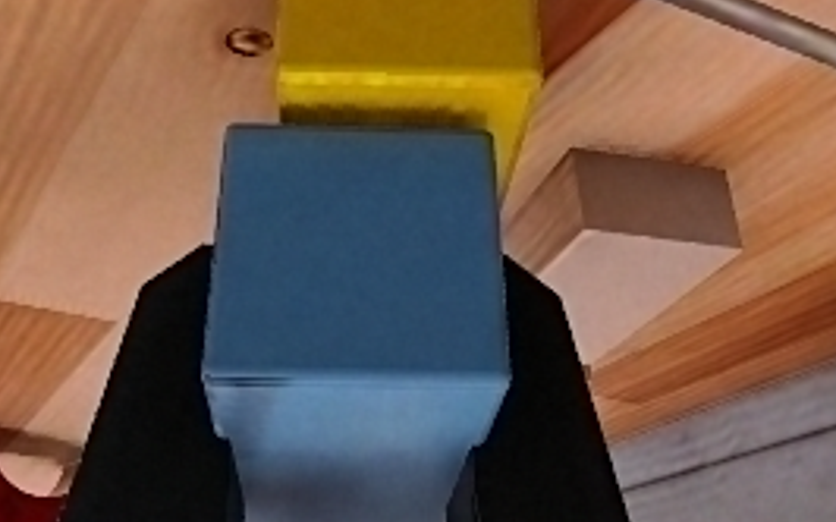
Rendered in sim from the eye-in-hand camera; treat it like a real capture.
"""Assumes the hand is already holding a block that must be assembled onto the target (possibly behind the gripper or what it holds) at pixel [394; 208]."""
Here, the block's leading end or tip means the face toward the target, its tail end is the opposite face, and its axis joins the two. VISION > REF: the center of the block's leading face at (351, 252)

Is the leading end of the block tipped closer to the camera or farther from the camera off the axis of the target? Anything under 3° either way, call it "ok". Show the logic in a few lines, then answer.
If it were straight, the block would be seen about 65° from end-on
It's seen about 63° from end-on
Its tail end leans 65 - 63 = 2° closer to the camera, so its leading end points farther from the camera
So: ok
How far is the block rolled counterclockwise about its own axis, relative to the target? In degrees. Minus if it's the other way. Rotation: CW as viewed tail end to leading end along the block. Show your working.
Across its leading end, its midline runs from (239, 249) to (461, 254)
Matched to the target, that would run from (239, 250) to (462, 254)
So it's rolled about 1° clockwise
So: -1
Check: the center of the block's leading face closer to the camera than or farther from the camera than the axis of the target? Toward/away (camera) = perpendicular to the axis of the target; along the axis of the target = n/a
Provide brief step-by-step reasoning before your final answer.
Leading end at (351, 252), target at (394, 208)
Gap along the axis ≈ 3.8 mm
Pushed straight on, it lands at (351, 225)
Its miss has a component of 17.5 px farther from the camera
Scale that way ≈ 3.46 px/mm
Offset = 17.5 / 3.46 = 5.1 mm
So: farther
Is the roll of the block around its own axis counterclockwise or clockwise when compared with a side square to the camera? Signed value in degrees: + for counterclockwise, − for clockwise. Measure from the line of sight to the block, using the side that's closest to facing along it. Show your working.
Across its leading end, its midline runs from (239, 249) to (461, 254)
Square to the camera, that would run from (240, 250) to (462, 253)
So it's rolled about 2° clockwise
So: -2
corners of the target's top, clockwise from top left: (271, 73), (548, 80), (478, 300), (288, 295)
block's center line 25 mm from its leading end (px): (349, 446)
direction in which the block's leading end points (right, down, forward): [0.01, -0.80, 0.60]
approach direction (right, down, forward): [0.02, -0.83, 0.56]
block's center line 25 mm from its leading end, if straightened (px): (347, 449)
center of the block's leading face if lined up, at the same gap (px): (394, 235)
